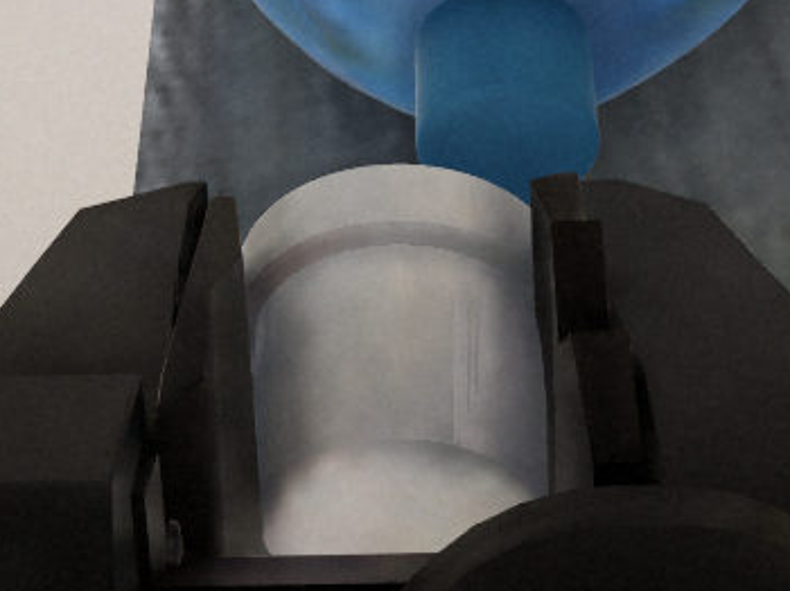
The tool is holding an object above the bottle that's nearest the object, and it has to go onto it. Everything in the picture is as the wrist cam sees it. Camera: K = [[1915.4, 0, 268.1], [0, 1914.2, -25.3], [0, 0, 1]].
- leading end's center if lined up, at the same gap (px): [516, 297]
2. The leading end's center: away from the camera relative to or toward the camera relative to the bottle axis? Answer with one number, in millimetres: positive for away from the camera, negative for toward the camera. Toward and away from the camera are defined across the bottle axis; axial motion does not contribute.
-3.0
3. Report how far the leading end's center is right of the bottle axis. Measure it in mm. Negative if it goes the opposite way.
-9.0
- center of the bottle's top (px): [507, 149]
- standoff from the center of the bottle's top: 15.5 mm
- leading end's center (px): [400, 275]
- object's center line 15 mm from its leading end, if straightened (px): [400, 441]
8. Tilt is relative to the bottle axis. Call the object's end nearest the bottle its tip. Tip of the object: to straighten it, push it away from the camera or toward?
Toward
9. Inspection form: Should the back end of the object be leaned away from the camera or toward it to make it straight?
The back end should be leaned 4° away from the camera.
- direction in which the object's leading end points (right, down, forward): [0.05, -0.63, 0.77]
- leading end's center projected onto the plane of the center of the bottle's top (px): [399, 128]
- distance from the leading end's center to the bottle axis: 9.5 mm
